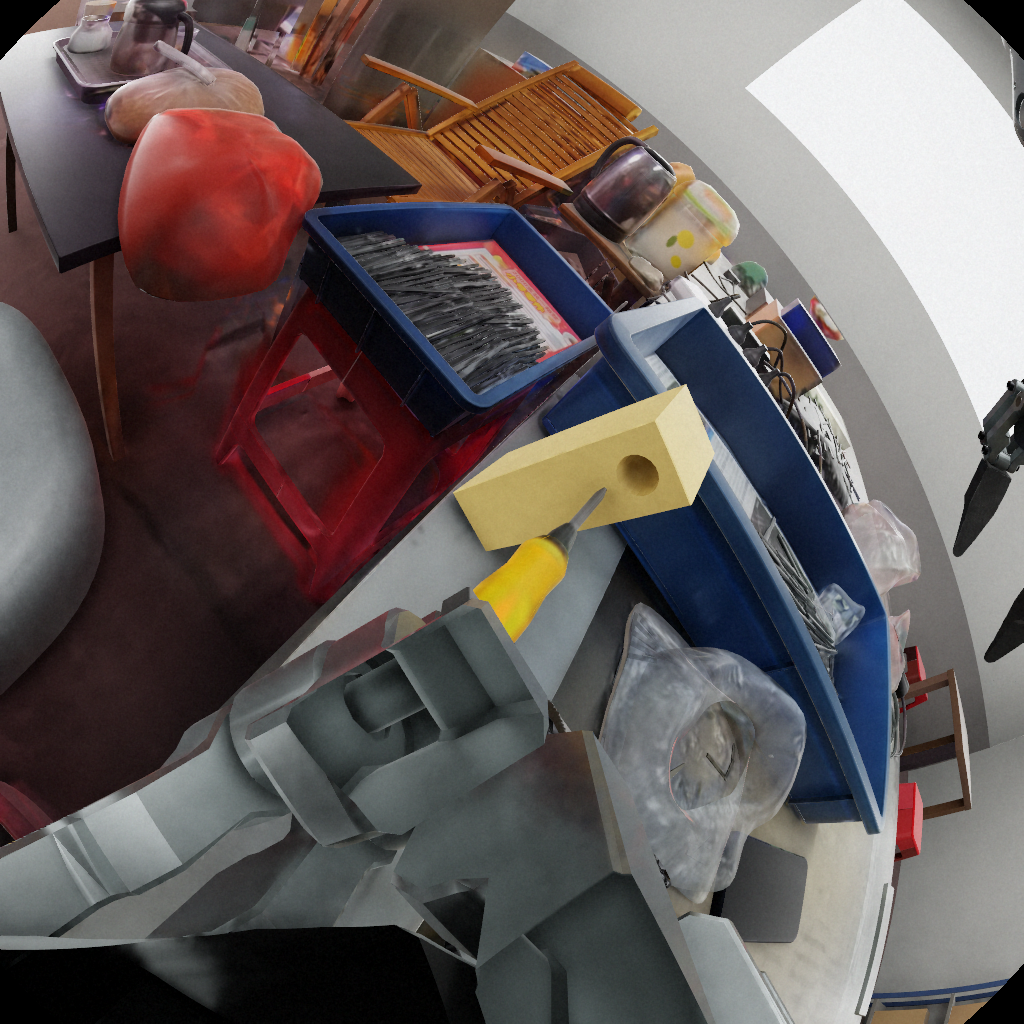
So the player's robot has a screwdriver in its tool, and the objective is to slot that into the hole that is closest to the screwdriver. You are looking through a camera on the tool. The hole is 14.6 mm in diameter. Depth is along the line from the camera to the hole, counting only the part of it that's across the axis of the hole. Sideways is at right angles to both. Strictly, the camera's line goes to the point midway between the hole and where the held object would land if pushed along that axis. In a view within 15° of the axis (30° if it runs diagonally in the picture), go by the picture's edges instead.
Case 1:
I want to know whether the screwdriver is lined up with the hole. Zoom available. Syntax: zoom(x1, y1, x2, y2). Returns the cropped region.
zoom(530, 410, 690, 570)
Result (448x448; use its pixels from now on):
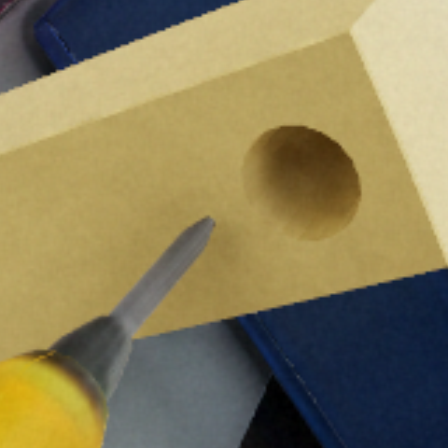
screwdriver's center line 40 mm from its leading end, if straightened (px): (50, 407)
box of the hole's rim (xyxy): [241, 125, 360, 240]
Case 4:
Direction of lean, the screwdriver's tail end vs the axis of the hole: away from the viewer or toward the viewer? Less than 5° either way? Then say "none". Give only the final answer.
none
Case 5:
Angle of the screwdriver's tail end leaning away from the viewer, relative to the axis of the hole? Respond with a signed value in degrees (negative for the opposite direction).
1
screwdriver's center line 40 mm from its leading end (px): (47, 409)
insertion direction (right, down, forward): [0.52, -0.48, 0.71]
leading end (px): (208, 222)
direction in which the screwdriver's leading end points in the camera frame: [0.53, -0.48, 0.70]
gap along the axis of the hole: 3.4 mm
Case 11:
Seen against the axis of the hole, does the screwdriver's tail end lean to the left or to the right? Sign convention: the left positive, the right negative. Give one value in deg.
0
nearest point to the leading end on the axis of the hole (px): (290, 196)
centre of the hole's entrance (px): (300, 183)
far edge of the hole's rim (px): (266, 224)
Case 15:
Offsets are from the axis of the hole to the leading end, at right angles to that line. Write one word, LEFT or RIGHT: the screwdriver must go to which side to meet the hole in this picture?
RIGHT
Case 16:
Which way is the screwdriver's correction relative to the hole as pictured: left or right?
Right
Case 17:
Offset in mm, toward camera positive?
-10.0 mm
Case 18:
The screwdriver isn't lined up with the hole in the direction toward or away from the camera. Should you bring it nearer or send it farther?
Nearer
